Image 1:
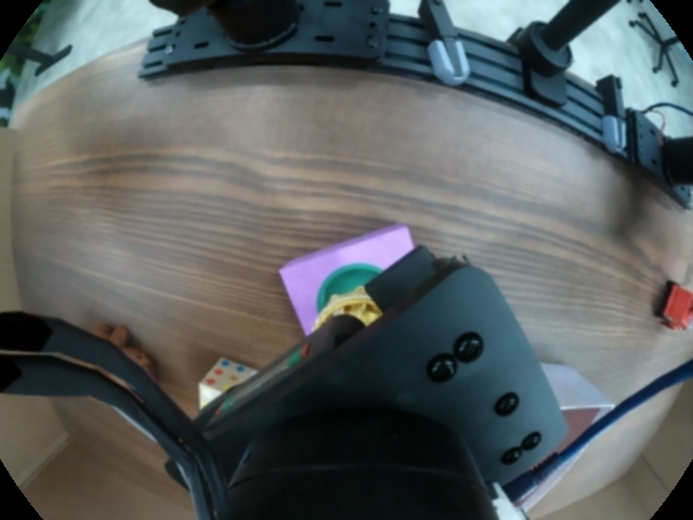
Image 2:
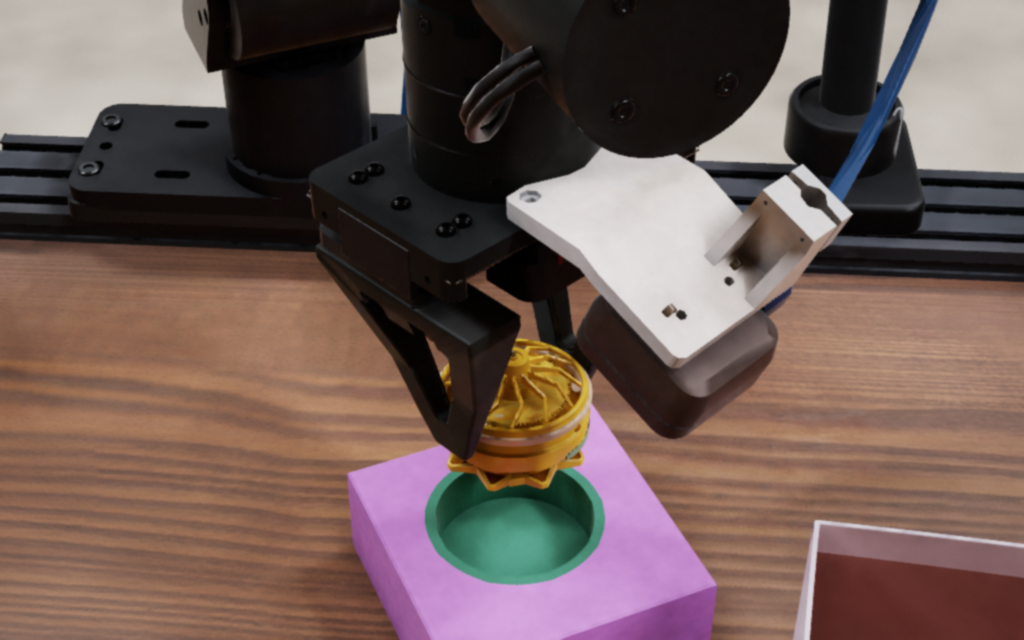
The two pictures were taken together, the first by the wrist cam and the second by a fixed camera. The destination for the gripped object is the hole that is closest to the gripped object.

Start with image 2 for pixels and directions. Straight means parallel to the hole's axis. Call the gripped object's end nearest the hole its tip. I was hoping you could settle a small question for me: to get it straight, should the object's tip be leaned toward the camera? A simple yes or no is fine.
No
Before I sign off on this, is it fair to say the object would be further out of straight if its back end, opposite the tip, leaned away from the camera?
Yes
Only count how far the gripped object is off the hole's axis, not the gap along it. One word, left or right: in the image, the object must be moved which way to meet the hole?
right
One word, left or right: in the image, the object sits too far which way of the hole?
left
